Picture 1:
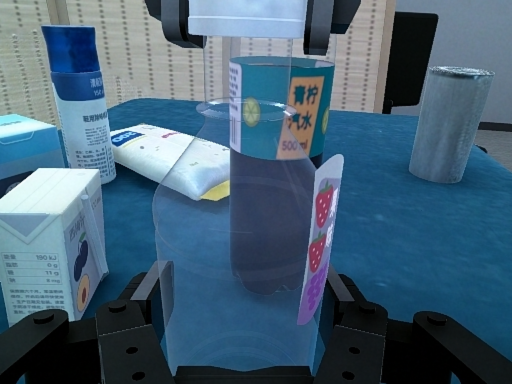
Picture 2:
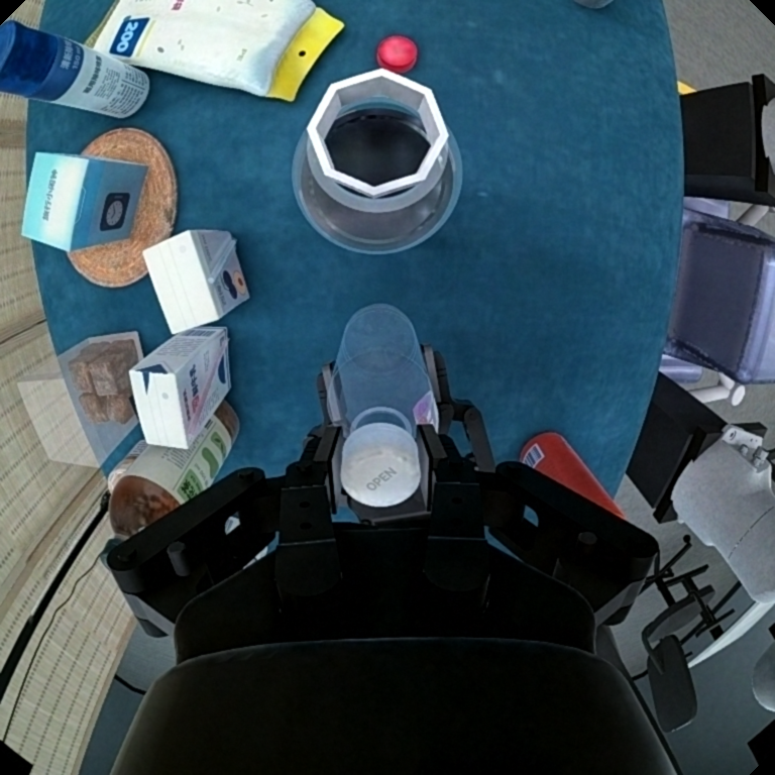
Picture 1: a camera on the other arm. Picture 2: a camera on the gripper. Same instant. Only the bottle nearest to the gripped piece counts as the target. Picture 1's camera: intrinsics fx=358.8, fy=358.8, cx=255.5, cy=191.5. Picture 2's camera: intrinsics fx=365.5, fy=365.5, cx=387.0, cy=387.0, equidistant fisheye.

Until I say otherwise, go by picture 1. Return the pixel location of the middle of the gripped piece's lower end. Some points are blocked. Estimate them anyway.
(248, 35)
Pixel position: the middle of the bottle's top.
(246, 104)
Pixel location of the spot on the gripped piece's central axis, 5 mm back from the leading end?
(248, 16)
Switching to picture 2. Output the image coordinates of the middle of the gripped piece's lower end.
(380, 454)
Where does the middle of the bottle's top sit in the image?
(381, 435)
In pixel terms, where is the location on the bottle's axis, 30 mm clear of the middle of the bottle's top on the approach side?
(382, 475)
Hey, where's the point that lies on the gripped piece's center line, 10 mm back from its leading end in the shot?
(380, 468)
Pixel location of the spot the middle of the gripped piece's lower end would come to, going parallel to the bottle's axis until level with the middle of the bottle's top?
(379, 431)
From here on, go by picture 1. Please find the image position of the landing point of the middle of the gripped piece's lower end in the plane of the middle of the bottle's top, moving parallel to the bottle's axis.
(246, 102)
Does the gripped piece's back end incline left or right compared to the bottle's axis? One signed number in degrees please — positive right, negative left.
0
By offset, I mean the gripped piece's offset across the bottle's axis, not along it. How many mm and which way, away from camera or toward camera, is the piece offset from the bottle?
2 mm away from the camera.
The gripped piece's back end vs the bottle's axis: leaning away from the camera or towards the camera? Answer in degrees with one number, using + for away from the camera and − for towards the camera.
1
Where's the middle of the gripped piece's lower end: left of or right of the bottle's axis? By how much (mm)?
0 mm
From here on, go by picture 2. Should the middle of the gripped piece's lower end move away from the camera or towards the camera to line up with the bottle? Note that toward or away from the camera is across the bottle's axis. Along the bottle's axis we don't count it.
away
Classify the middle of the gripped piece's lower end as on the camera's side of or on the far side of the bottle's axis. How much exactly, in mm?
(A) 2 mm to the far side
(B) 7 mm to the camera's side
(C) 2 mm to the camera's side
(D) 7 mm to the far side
C
